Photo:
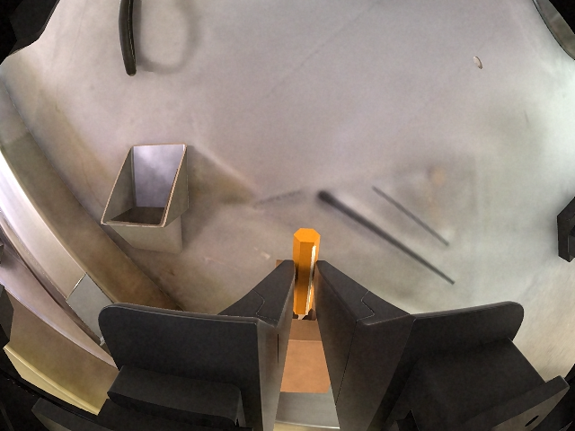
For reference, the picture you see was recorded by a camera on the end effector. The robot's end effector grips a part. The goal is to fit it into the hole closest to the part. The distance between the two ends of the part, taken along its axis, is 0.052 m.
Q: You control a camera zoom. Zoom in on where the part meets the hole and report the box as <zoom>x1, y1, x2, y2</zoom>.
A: <zoom>240, 250, 340, 350</zoom>
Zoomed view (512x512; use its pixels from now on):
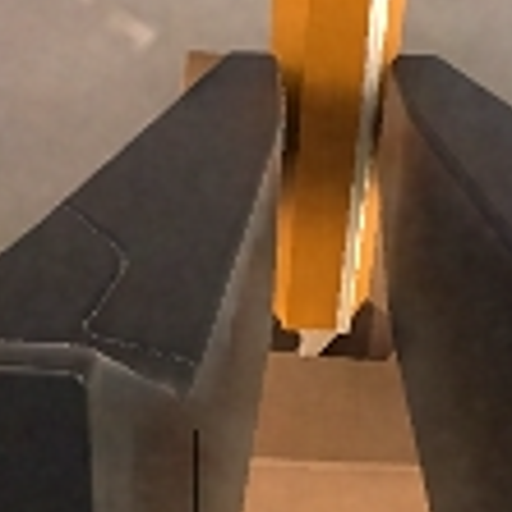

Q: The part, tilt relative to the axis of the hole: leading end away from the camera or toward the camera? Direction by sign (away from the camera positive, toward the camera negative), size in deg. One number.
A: 16

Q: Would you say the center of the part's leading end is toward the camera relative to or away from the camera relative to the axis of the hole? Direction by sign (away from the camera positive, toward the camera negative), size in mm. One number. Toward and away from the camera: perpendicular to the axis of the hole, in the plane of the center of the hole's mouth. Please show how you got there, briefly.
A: Leading end at (306, 357), hole at (350, 331)
Gap along the axis ≈ 2.1 mm
Pushed straight in, it lands at (304, 374)
Its miss has a component of 48.4 px toward the camera
Scale that way ≈ 5.88 px/mm
Offset = 48.4 / 5.88 = 8.2 mm
Answer: -8.2
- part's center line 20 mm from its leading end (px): (319, 222)
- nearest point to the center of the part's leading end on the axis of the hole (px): (352, 314)
